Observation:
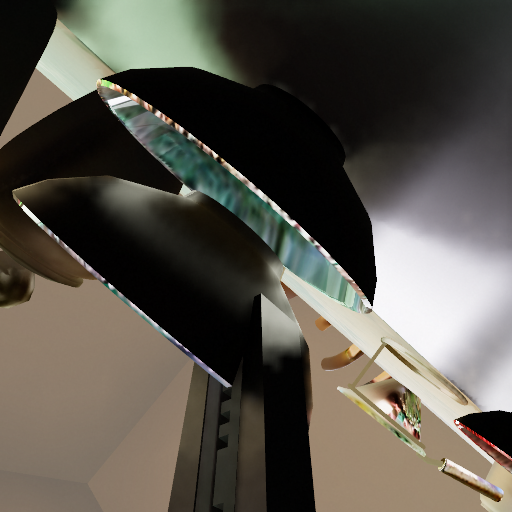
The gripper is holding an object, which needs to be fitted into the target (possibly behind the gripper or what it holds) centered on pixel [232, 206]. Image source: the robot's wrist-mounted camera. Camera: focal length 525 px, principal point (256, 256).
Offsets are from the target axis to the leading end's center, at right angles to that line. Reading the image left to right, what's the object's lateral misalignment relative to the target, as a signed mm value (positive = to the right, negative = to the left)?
+4.7 mm
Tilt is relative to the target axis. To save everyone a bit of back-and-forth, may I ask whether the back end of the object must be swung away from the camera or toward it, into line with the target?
Away
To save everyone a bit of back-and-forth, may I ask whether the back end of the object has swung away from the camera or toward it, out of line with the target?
Toward
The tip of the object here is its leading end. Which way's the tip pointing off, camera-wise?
Away from the camera.
